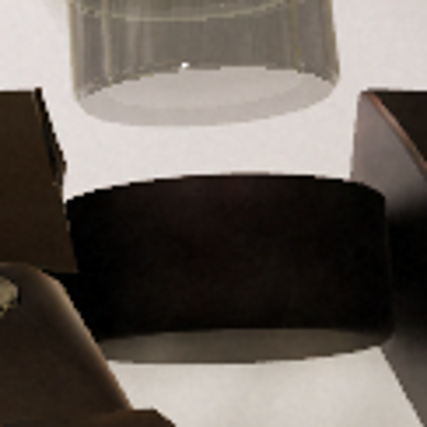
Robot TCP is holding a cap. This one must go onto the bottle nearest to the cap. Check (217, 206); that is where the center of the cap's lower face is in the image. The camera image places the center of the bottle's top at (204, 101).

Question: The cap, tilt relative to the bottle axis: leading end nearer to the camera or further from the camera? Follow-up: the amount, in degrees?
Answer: further, 1°
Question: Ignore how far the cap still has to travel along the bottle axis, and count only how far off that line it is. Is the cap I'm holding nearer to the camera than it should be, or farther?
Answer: It's farther than it should be.
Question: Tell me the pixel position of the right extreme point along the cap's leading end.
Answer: (384, 198)
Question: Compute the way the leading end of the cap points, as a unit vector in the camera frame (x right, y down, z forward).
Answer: [-0.01, -0.93, 0.36]
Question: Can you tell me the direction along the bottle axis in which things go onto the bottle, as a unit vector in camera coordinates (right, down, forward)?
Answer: [-0.02, -0.94, 0.35]
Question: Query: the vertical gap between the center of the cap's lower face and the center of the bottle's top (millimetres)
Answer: 9 mm
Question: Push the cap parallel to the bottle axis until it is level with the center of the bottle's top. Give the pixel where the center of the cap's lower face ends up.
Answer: (209, 108)
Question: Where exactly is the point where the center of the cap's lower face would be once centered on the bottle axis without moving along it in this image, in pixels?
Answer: (212, 200)
